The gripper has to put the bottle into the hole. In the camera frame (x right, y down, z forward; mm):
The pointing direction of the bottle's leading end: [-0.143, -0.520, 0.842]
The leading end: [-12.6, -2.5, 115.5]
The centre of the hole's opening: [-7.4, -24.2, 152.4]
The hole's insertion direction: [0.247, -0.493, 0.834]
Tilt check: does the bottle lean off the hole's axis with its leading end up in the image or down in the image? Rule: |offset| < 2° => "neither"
neither

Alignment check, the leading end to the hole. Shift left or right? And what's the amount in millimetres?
Left, 5.6 mm

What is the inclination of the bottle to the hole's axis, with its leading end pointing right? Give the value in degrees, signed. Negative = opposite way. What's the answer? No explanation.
-23
